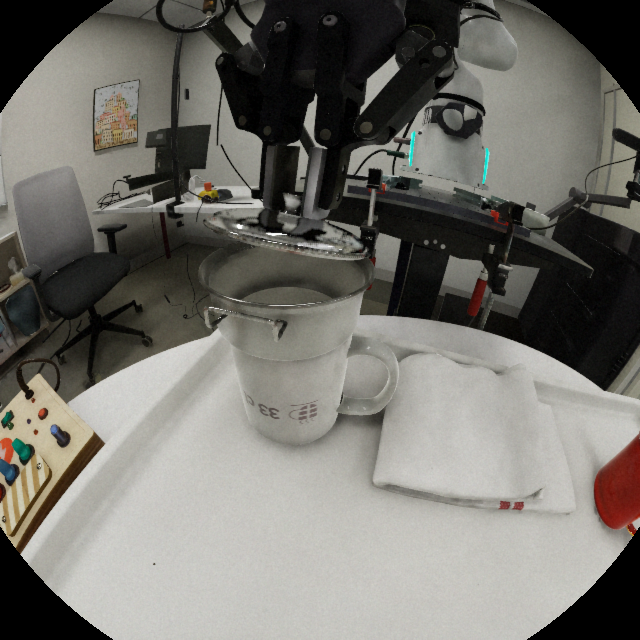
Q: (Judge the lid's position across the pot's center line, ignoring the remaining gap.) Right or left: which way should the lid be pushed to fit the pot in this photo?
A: It should be pushed to the right.
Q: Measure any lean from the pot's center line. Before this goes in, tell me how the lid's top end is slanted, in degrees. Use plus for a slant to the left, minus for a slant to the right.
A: -11°
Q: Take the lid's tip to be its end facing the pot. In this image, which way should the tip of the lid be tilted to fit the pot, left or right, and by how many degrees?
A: Right, 11 degrees
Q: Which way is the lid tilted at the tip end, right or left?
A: Left
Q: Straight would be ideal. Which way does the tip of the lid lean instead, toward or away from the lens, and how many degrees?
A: Toward the lens, 8°
